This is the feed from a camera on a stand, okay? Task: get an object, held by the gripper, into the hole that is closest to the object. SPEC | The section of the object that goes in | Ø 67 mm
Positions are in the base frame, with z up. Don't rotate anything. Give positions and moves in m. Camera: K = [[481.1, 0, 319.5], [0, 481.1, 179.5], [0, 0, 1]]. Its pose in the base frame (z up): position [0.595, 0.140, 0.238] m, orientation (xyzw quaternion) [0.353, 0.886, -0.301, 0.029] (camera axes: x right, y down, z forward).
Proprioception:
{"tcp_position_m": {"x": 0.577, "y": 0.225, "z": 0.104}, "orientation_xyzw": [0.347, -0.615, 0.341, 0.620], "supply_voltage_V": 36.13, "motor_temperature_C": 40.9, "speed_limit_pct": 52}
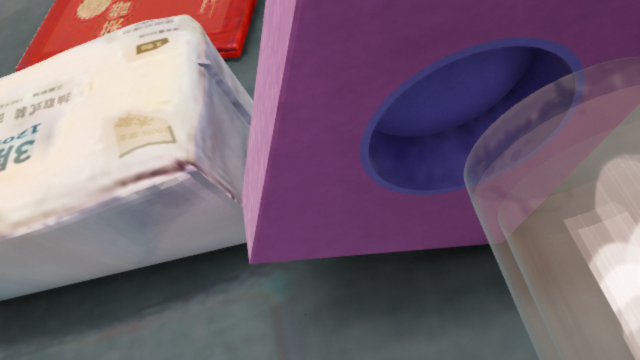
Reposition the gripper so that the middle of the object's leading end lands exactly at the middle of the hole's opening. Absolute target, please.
{"x": 0.592, "y": 0.199, "z": 0.103}

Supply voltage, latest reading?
36.13 V
